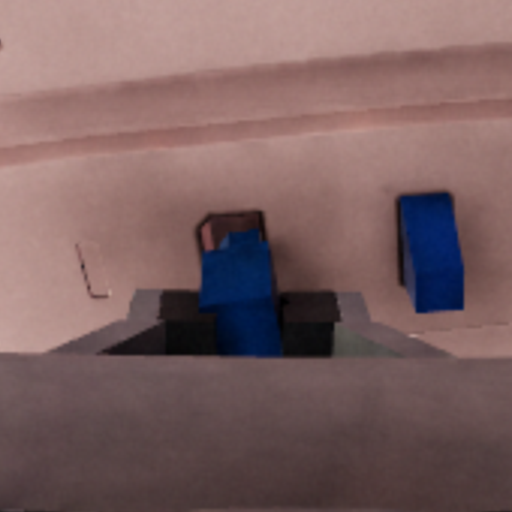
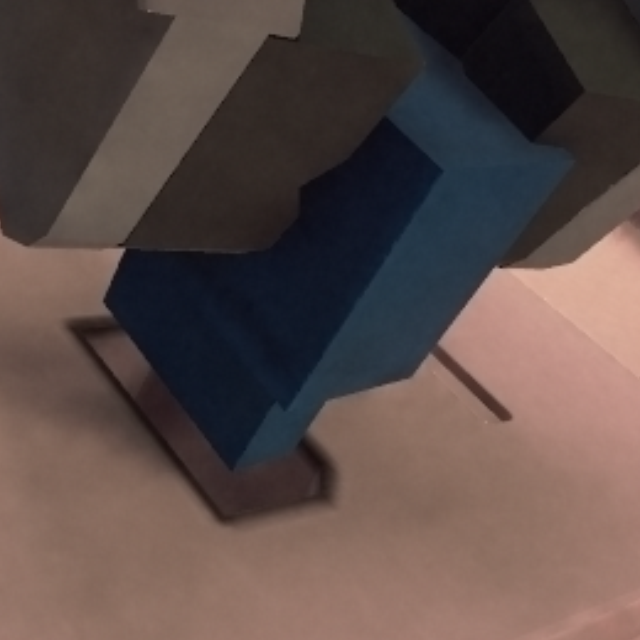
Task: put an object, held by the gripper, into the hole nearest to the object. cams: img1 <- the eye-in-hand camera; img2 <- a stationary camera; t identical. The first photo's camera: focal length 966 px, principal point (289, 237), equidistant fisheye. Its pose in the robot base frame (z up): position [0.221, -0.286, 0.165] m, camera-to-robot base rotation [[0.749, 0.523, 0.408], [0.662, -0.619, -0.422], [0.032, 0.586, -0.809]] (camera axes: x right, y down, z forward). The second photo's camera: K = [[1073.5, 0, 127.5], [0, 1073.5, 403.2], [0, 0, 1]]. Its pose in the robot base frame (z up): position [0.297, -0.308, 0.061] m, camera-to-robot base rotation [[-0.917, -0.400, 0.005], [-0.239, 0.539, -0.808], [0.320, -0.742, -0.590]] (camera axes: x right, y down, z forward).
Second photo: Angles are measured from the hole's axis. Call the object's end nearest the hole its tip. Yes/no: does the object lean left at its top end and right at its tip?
no

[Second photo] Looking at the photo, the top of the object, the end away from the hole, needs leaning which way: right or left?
left

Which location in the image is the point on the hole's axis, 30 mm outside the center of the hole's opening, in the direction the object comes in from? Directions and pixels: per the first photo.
(232, 365)

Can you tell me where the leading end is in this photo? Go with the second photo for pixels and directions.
(204, 372)

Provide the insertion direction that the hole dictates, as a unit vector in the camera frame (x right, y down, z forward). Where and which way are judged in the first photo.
[-0.03, -0.59, 0.81]

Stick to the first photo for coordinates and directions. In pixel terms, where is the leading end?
(246, 268)

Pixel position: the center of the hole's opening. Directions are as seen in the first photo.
(235, 258)

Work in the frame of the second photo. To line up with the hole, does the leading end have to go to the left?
No

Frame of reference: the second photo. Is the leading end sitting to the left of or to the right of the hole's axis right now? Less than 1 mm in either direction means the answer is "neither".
Left

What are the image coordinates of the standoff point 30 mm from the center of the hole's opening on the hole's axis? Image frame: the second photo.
(396, 23)

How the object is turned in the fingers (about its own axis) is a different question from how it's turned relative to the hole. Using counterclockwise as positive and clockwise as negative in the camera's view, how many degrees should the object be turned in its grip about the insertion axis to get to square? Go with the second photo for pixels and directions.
-11.4°

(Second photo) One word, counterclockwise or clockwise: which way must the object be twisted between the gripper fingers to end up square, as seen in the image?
clockwise

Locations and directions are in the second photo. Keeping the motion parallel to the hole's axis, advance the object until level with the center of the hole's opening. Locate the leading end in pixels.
(186, 410)

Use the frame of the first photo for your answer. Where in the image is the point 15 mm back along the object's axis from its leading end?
(247, 313)

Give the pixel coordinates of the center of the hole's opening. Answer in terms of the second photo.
(208, 405)

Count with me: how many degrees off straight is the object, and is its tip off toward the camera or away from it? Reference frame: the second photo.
4.6 degrees, away from the camera.

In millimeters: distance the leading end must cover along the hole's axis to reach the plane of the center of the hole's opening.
3.6 mm

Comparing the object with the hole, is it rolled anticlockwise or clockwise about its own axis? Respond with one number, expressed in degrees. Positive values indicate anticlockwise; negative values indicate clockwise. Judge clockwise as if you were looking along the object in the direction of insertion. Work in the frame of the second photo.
3.1

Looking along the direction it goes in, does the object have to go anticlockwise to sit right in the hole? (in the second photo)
No

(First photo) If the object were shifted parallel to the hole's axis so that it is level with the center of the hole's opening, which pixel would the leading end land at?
(246, 257)

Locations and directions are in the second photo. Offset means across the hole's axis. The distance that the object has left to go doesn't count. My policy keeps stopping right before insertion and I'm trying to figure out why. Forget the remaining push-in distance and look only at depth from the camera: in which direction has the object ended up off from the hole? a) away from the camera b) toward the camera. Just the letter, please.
b

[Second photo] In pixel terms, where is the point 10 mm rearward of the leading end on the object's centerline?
(265, 267)
